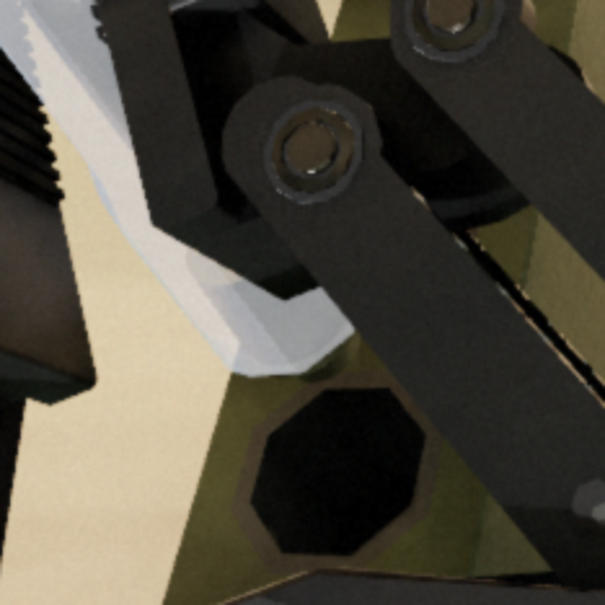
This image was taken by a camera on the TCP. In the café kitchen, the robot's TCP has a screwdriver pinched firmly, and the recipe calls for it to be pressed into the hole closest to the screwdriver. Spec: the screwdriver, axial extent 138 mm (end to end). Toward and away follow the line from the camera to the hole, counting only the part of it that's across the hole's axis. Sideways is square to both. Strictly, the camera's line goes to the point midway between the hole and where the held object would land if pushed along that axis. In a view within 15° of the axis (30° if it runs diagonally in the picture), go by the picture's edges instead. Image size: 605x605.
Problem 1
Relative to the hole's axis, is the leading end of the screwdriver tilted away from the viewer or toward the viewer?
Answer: toward
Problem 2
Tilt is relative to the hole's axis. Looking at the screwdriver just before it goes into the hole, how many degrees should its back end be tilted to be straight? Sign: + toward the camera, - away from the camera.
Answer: +6°
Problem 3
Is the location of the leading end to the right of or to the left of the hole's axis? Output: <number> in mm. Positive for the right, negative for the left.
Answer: 4.8
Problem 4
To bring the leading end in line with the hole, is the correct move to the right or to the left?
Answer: left
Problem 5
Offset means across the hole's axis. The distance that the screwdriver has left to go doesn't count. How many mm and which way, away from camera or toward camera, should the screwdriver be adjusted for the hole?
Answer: 2.8 mm toward the camera.
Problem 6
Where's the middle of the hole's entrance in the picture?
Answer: (337, 468)
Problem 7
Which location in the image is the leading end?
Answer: (327, 353)
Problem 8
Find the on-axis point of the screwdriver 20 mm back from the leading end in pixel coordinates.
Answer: (201, 179)
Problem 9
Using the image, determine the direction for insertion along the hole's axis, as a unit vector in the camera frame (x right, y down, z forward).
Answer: [0.40, 0.69, 0.60]
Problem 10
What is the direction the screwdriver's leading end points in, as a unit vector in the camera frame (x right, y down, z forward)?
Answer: [0.44, 0.74, 0.51]
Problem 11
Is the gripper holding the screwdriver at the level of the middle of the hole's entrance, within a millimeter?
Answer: no
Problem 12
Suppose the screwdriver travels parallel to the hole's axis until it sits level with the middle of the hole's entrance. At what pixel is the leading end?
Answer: (367, 405)
